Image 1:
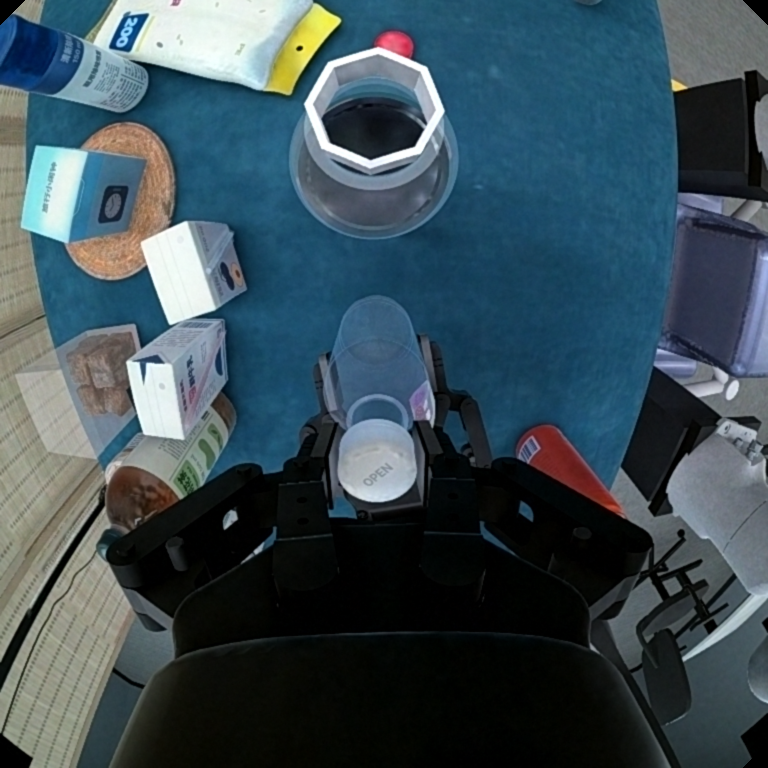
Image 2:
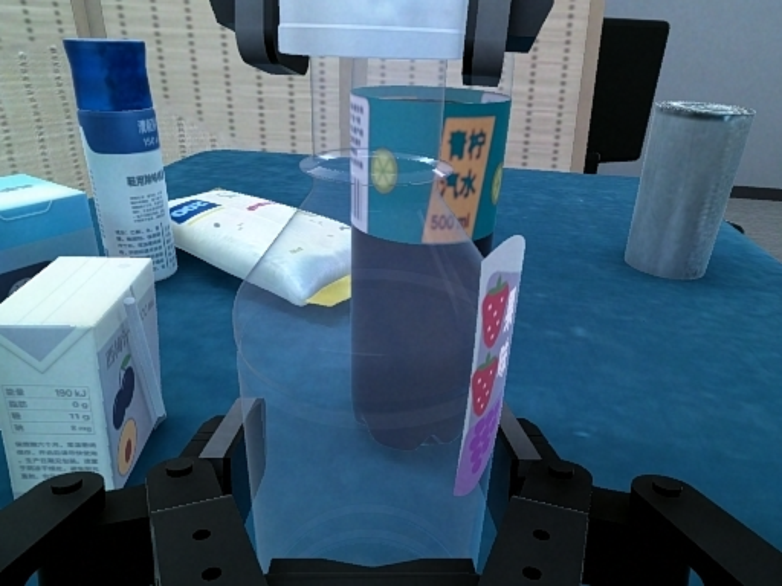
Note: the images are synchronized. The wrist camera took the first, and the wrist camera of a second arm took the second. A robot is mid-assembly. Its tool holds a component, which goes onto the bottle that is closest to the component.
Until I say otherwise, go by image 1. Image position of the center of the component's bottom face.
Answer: [376, 450]
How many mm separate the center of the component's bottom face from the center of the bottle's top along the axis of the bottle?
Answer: 18.8 mm
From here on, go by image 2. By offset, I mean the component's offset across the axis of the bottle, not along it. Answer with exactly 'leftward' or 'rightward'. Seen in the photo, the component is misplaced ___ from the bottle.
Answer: leftward
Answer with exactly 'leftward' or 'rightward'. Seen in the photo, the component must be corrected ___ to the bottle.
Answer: rightward
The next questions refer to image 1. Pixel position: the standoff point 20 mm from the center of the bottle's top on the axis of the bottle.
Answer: [378, 447]
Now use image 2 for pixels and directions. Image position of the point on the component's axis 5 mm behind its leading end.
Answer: [374, 24]
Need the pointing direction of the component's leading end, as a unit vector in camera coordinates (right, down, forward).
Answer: [-0.03, 0.91, 0.42]
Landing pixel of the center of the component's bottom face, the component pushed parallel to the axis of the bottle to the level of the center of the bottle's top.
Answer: [371, 161]
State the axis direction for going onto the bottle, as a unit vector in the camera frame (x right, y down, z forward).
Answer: [-0.04, 0.90, 0.43]
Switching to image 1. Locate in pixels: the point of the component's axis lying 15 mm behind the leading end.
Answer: [377, 472]
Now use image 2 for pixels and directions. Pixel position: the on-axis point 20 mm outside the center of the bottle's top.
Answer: [380, 48]
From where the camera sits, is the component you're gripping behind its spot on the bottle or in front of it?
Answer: In front
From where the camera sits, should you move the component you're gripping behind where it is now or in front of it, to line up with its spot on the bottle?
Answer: Behind
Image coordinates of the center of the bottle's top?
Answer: [377, 159]
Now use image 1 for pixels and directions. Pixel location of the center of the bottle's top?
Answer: [377, 423]
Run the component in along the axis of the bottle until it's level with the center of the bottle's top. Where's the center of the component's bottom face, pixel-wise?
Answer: [376, 427]
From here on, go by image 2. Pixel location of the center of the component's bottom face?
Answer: [373, 55]
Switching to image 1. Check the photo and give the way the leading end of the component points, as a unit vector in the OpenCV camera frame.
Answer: [-0.02, -0.43, 0.90]
